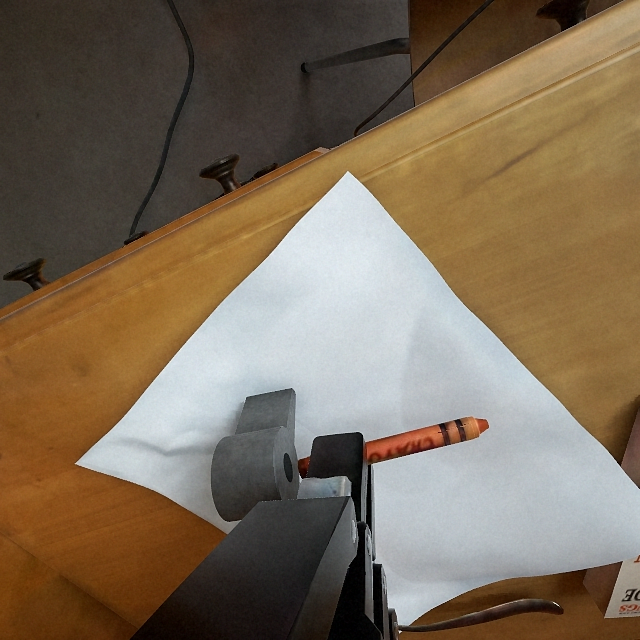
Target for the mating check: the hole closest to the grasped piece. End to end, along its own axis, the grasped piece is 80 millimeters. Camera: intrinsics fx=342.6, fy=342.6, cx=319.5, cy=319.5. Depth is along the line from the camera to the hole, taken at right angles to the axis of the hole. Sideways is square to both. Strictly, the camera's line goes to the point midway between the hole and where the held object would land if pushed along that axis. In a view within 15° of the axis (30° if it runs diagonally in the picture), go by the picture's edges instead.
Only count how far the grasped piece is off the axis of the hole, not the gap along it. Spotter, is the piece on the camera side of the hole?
No
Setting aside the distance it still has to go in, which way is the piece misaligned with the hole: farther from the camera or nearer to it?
Farther
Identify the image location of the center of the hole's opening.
(288, 467)
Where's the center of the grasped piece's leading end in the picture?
(300, 469)
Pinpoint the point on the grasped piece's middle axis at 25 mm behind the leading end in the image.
(356, 456)
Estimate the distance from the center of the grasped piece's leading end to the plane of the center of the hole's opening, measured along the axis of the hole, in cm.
0.42
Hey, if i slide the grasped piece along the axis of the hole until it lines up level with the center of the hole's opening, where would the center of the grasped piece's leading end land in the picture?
(291, 471)
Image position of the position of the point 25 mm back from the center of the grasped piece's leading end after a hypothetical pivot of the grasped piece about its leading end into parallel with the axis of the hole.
(357, 460)
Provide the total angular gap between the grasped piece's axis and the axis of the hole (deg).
4.4
